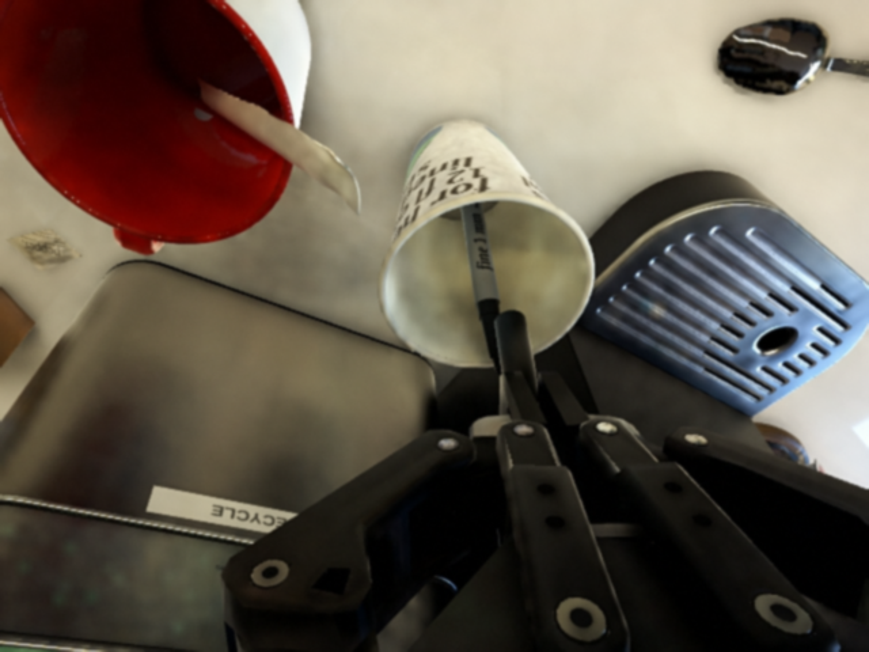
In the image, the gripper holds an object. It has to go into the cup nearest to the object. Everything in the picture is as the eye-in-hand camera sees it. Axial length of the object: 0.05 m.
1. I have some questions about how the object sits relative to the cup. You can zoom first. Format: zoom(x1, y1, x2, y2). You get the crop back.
zoom(310, 110, 730, 530)
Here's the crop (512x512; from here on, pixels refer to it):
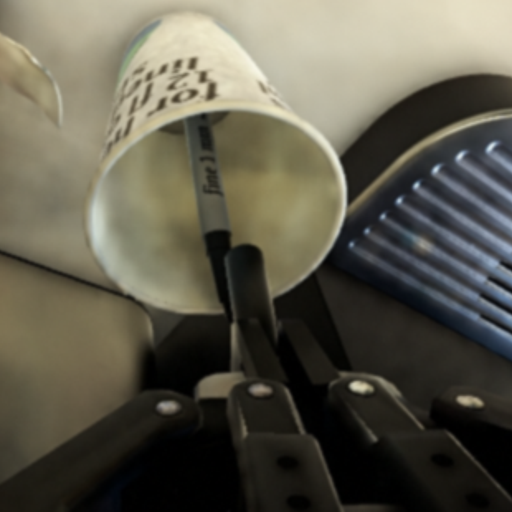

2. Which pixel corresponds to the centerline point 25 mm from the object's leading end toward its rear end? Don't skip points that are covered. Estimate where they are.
(254, 316)

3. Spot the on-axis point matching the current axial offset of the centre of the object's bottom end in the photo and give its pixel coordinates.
(223, 261)

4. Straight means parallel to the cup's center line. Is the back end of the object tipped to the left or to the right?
left

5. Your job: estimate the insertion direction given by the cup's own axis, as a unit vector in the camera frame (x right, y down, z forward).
[-0.06, -0.65, 0.75]

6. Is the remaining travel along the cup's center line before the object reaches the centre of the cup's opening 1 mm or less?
No

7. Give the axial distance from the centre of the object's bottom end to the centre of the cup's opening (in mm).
19.6 mm

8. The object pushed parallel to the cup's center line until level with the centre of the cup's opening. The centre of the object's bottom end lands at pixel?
(234, 220)

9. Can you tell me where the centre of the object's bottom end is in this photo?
(244, 258)

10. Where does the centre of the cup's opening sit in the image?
(215, 224)

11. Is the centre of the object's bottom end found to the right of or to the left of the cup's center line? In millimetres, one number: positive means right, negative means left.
6.4

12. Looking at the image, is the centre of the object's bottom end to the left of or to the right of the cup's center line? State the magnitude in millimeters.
Right, 6.4 mm

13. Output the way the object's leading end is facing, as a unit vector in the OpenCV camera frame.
[-0.01, -0.67, 0.74]

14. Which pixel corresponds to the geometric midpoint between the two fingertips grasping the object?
(262, 355)
